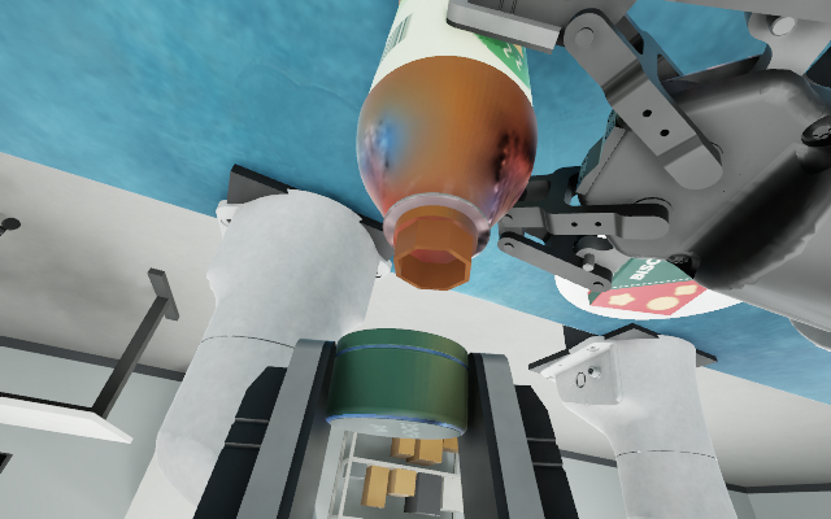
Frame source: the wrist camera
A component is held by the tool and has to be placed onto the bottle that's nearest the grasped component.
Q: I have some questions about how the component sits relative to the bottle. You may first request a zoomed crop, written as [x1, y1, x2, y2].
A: [250, 80, 670, 500]
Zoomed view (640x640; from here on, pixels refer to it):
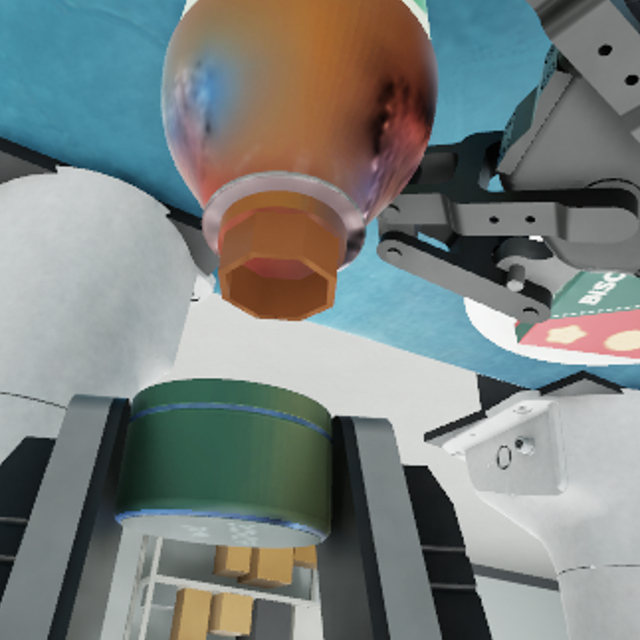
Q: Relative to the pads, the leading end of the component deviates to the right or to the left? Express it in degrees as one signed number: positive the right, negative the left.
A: 1.7
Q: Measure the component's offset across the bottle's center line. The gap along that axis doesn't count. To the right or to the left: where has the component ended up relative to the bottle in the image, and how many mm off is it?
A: To the left, 4.9 mm
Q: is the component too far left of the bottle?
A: yes
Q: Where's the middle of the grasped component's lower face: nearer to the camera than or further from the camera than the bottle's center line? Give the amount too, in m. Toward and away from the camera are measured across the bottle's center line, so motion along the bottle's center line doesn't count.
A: nearer, 0.0099 m
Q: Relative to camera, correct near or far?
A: Far
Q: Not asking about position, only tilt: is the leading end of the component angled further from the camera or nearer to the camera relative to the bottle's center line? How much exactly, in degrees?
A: nearer, 4.3°
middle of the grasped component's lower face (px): [231, 415]
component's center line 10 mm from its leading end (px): [224, 487]
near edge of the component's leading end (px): [233, 378]
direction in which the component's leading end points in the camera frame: [0.08, -0.85, 0.52]
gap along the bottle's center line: 0.0293 m
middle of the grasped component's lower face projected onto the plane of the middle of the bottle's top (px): [252, 254]
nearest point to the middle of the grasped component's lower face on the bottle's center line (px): [262, 442]
